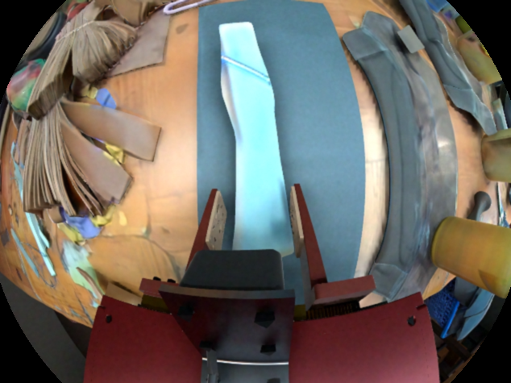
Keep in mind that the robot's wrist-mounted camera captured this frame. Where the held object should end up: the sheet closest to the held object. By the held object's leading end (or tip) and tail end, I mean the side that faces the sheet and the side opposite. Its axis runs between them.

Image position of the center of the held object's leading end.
[257, 178]
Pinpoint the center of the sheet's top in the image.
[279, 174]
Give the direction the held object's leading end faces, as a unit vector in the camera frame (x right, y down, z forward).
[0.08, -0.19, 0.98]
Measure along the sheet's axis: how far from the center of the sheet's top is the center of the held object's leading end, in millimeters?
Hard to tell when looking along the axis: probably 4 to 19 mm. A look from the side would settle it.
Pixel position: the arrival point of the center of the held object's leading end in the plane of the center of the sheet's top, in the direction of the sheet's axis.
[257, 178]
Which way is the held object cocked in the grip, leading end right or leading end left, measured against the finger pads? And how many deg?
Hard to tell from this view: probably between 27 degrees left and 5 degrees right. I'd look again from closer, or from another side.
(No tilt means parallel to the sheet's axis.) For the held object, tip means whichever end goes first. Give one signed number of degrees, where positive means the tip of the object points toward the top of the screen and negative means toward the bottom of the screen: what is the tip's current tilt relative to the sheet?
6
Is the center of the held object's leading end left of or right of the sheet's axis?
left
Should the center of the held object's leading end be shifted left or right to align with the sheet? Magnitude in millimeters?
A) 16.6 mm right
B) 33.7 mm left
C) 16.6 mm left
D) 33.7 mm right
A
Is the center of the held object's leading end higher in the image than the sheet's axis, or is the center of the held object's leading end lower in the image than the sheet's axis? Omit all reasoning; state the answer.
lower
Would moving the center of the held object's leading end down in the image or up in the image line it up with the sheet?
up
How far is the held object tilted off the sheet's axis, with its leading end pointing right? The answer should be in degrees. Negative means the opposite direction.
5
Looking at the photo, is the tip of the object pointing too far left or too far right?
It's pointing too far right.
